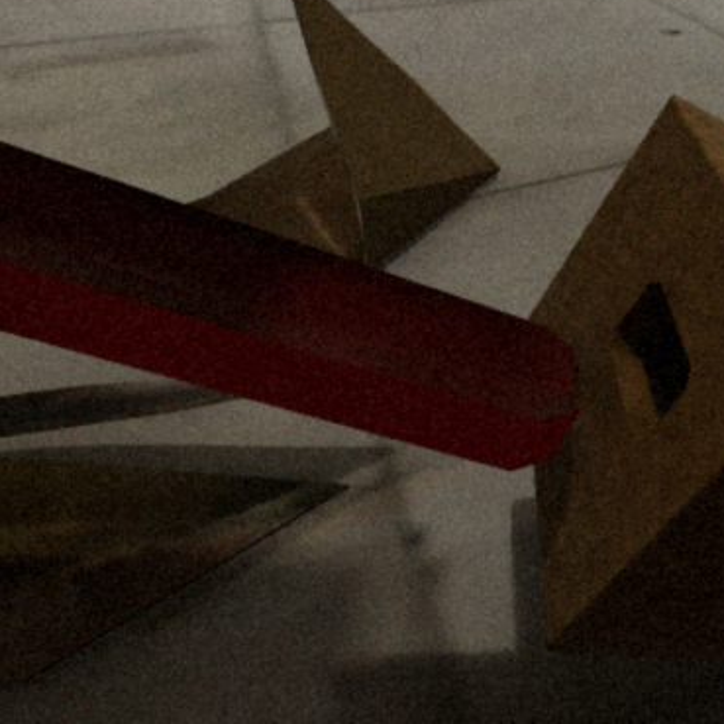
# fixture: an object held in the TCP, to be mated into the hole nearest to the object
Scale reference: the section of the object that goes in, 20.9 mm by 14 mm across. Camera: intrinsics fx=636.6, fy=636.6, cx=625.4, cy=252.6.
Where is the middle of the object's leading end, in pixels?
(566, 407)

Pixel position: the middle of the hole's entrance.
(646, 356)

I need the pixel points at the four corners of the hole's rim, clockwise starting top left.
(657, 273), (695, 378), (633, 450), (608, 339)

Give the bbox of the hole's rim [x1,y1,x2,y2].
[608, 273, 695, 450]

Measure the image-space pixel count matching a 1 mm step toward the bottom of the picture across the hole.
7.0

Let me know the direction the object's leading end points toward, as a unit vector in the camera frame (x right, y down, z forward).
[0.91, 0.35, 0.24]

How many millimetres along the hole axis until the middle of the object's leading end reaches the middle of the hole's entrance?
6 mm

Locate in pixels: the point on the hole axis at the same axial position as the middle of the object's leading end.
(613, 346)

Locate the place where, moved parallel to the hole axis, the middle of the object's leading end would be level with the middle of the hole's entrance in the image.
(598, 415)

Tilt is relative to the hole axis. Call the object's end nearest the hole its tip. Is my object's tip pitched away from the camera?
No.

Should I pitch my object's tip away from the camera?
Yes.

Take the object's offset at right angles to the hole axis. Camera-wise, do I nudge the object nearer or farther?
nearer

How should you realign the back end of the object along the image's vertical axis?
Tilt it down

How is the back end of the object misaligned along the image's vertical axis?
Tilted up
